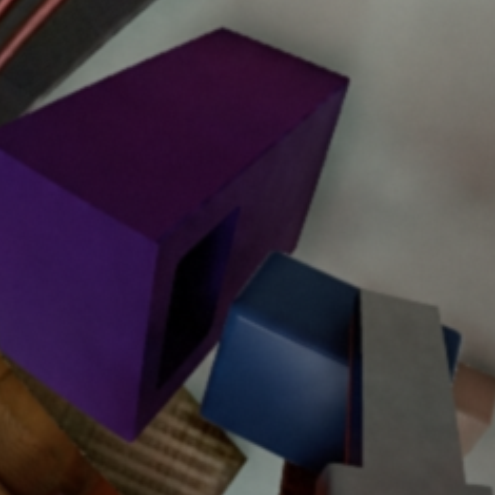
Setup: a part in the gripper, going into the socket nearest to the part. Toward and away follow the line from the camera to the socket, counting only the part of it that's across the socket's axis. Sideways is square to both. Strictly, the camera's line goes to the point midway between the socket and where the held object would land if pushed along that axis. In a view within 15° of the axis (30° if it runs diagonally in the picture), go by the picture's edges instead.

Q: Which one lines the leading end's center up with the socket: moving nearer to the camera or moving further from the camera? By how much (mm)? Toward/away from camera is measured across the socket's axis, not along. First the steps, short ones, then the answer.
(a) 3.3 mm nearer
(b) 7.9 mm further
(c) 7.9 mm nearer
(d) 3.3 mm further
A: Leading end at x=228, y=332, socket at x=196, y=303
Gap along the axis ≈ 7.0 mm
Pushed straight in, it lands at x=200, y=317
Its miss has a component of 10.3 px further from the camera
Scale that way ≈ 1.31 px/mm
Offset = 10.3 / 1.31 = 7.9 mm
Final answer: c
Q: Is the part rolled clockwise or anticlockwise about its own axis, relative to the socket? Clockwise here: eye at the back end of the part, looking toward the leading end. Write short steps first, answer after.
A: Across its leading end, its midline runs from x=206, y=361 to x=247, y=306
Matched to the socket, that would run from x=206, y=362 to x=247, y=305
So it's rolled about 2° clockwise
Final answer: Clockwise
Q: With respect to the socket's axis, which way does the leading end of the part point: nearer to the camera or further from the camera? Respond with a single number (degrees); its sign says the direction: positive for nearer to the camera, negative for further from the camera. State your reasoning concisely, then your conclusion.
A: If it were straight, the part would be seen about 78° from end-on
It's seen about 80° from end-on
Its back end leans 80 - 78 = 2° further from the camera, so its leading end points nearer to the camera
Final answer: 2
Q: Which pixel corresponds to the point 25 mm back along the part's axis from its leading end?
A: x=336, y=385
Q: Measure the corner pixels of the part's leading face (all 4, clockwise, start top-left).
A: x=267, y=245, x=231, y=357, x=192, y=411, x=224, y=299
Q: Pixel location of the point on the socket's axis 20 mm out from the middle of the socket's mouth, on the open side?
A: x=284, y=350
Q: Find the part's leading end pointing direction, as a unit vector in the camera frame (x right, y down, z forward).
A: [-0.89, -0.39, 0.23]
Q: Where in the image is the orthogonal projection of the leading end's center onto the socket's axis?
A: x=225, y=319
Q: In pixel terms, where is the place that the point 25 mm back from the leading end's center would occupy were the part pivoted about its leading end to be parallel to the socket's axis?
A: x=334, y=388
